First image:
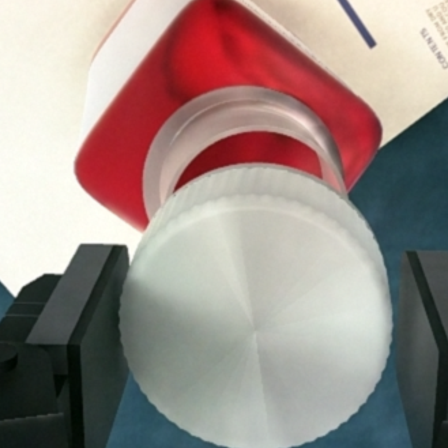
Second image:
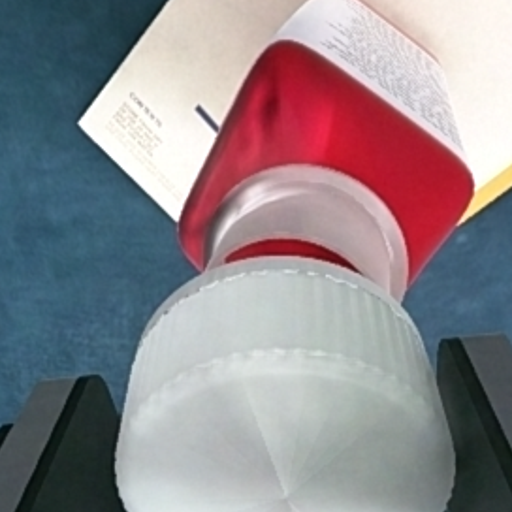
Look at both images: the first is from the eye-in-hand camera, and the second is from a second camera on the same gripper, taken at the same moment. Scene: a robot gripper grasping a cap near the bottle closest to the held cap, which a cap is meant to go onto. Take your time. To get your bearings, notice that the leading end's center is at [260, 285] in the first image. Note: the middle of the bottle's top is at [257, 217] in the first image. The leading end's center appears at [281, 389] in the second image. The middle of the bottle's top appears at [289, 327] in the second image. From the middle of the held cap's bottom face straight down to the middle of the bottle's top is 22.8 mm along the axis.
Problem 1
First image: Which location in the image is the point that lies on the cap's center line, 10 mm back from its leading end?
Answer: [258, 308]
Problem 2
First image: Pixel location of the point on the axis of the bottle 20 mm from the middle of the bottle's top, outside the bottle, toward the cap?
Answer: [273, 256]
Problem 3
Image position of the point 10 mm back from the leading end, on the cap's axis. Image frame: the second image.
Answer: [282, 438]
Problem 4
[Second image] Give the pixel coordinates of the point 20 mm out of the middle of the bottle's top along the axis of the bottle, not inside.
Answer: [270, 398]
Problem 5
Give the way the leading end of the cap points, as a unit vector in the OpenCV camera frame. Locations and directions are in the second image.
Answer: [0.00, -0.64, 0.77]
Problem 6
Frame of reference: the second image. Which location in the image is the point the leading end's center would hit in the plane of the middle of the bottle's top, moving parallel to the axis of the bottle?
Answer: [302, 307]
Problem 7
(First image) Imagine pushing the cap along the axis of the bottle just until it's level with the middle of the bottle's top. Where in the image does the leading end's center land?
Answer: [243, 237]
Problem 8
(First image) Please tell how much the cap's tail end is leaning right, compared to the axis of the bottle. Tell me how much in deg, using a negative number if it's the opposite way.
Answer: -8
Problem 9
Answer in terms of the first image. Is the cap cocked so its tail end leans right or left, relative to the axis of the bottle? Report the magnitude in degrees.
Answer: 8° left
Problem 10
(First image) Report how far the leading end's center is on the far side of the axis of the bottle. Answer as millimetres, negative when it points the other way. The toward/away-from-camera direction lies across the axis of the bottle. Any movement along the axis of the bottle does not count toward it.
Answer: 2.7
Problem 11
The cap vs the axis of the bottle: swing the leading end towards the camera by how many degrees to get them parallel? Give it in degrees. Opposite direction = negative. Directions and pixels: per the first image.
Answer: 5
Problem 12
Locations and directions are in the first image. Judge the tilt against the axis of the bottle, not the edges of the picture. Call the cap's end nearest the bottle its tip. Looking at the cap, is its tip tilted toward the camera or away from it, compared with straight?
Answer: away
